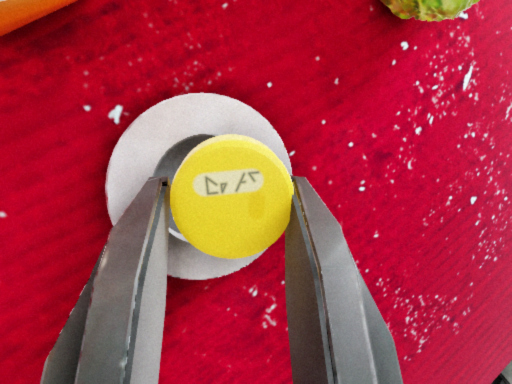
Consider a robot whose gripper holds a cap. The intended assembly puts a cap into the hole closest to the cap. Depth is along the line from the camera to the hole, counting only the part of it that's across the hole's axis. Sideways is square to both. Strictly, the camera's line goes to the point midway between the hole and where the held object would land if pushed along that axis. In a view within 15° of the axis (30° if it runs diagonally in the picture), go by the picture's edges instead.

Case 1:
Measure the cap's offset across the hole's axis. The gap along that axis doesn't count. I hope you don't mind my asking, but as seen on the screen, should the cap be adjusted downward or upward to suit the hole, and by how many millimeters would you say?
Downward, 3 mm
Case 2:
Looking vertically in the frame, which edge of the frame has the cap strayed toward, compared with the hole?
The top edge
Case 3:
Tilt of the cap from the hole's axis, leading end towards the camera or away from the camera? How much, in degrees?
9.9 degrees away
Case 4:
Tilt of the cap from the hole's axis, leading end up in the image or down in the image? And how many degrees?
13.1 degrees up
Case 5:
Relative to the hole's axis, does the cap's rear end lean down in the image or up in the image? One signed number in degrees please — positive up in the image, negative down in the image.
-13.1
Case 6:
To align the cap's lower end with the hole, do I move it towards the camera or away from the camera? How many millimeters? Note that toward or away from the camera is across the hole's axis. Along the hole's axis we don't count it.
4 mm towards
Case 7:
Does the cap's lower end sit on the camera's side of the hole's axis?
no
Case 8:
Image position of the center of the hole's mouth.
(209, 190)
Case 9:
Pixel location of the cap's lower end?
(232, 190)
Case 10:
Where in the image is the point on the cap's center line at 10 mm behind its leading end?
(233, 201)
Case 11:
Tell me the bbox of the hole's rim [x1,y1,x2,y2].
[150, 133, 261, 244]
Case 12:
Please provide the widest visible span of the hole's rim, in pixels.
113
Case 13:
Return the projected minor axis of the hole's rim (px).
109
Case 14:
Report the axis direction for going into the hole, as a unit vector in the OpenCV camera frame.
[-0.36, -0.15, 0.92]
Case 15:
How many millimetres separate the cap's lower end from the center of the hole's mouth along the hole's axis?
5 mm
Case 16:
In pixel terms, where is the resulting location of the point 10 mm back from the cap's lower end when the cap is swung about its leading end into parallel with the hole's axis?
(243, 196)
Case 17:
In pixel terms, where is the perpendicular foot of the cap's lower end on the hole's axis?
(213, 192)
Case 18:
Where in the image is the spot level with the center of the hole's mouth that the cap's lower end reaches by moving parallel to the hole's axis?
(227, 188)
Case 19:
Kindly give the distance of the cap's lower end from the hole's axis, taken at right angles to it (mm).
5
